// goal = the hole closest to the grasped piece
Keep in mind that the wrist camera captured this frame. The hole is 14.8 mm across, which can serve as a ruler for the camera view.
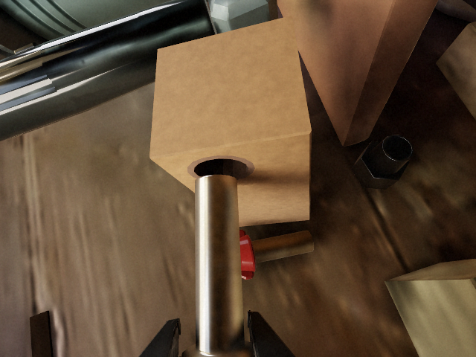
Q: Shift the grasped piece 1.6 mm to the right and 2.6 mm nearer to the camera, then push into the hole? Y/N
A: No. Swing the grasped piece's back end 6° nearer to the camera, pivoting on its leading end. Then make that move, and guide it straight in.
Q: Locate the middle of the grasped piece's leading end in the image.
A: [215, 179]
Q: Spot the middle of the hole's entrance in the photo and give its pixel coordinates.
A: [221, 170]
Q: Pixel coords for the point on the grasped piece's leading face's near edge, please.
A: [215, 173]
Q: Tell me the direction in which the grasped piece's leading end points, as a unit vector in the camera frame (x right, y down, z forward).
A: [-0.04, -0.97, 0.26]
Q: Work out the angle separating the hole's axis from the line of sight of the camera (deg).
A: 67
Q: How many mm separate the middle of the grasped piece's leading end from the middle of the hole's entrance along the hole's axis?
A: 1.8 mm
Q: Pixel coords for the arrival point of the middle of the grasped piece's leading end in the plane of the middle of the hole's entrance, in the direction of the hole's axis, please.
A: [215, 174]
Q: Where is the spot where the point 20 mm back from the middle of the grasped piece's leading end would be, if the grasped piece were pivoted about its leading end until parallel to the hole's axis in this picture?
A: [217, 252]
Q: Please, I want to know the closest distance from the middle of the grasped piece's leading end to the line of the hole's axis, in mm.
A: 3.0
